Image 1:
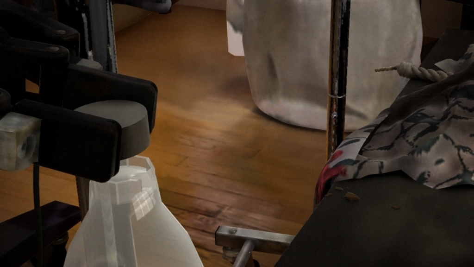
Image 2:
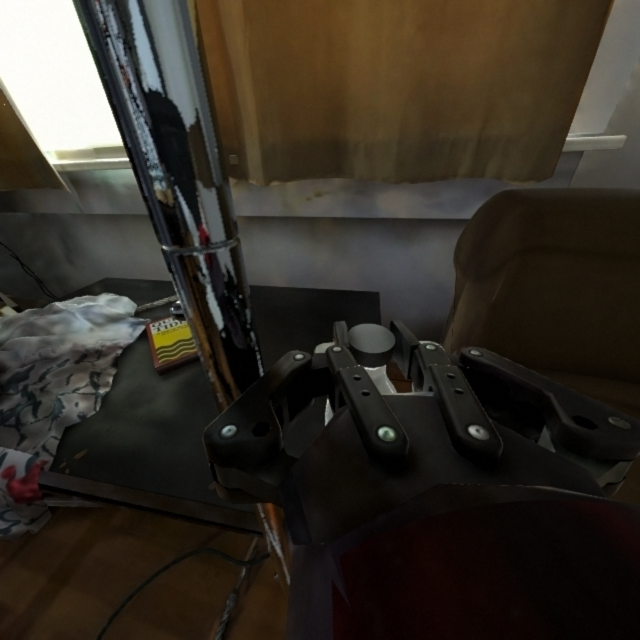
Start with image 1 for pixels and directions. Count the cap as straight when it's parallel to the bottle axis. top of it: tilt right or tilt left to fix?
right
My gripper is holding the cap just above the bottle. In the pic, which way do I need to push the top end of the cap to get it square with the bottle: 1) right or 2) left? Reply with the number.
1
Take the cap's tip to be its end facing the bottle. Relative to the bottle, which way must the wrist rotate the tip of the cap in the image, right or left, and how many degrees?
Left, 2 degrees
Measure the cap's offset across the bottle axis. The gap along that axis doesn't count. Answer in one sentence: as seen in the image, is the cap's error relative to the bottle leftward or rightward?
Its error is leftward.
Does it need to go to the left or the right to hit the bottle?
right
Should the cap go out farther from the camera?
No
